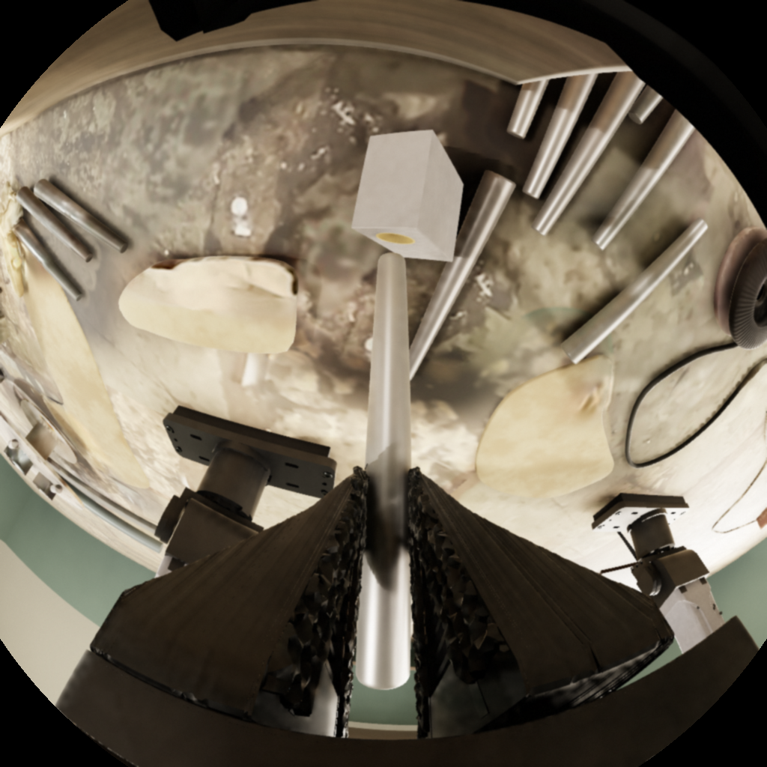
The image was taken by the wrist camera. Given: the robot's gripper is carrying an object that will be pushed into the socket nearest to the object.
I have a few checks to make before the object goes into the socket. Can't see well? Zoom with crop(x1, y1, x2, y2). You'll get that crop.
crop(270, 220, 440, 390)
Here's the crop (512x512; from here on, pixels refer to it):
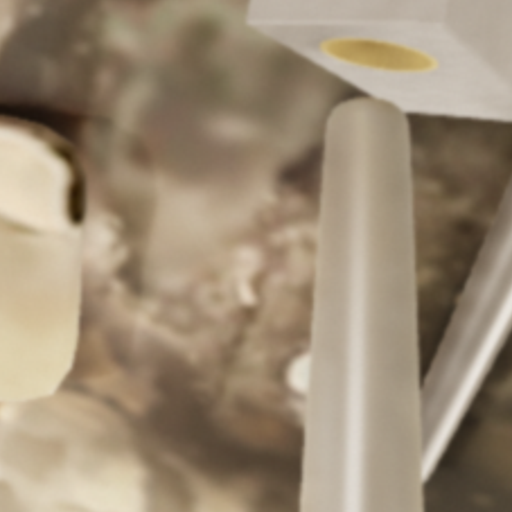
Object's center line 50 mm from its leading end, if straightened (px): (306,497)
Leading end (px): (367,118)
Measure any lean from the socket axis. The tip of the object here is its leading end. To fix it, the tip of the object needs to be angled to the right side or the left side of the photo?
It needs to be angled to the right side.
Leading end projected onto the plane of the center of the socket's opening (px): (379,49)
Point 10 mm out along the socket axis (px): (367,126)
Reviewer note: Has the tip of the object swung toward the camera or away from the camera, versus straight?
The tip has swung 27° away from the camera.
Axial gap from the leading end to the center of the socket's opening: 9.5 mm
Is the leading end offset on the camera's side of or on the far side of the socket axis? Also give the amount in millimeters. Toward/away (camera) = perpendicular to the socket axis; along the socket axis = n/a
Camera's side, 3.5 mm
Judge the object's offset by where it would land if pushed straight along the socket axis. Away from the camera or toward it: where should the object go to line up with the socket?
Away from it
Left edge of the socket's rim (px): (325,47)
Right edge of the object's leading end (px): (408,121)
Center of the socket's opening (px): (379,55)
